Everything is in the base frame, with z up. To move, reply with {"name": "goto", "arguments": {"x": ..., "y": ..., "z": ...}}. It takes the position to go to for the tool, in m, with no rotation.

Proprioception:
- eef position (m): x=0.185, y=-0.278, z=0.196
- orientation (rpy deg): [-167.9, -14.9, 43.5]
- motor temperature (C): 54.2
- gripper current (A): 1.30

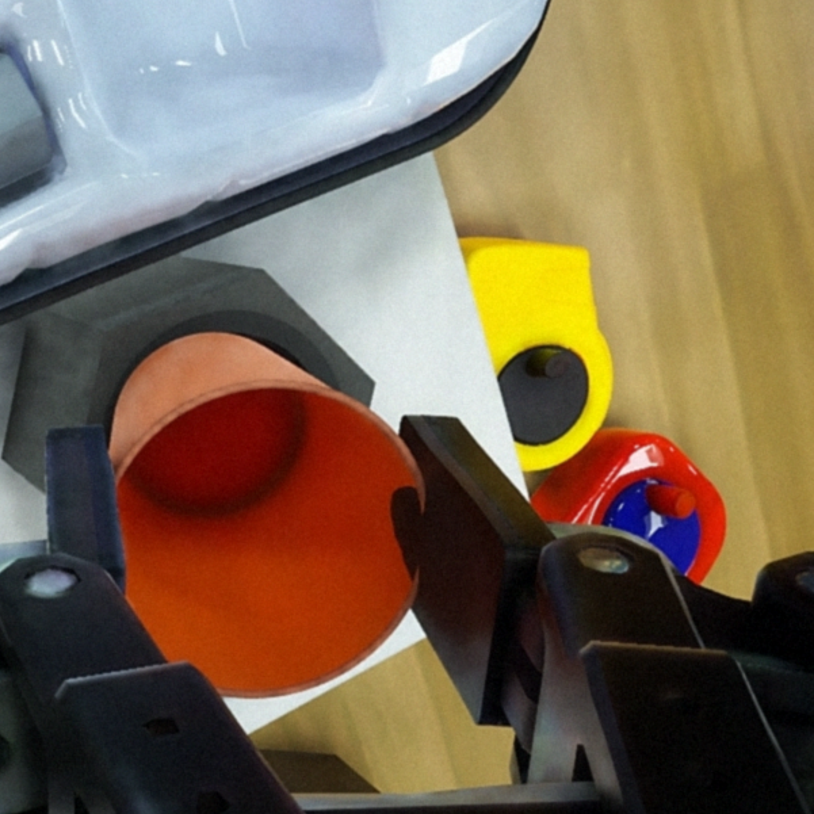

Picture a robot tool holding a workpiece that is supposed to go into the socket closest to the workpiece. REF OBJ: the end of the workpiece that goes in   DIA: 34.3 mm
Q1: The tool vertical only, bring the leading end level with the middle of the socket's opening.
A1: {"name": "goto", "arguments": {"x": 0.185, "y": -0.278, "z": 0.189}}
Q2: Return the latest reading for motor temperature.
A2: 54.2 C
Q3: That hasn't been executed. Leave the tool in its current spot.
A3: {"name": "goto", "arguments": {"x": 0.185, "y": -0.278, "z": 0.196}}
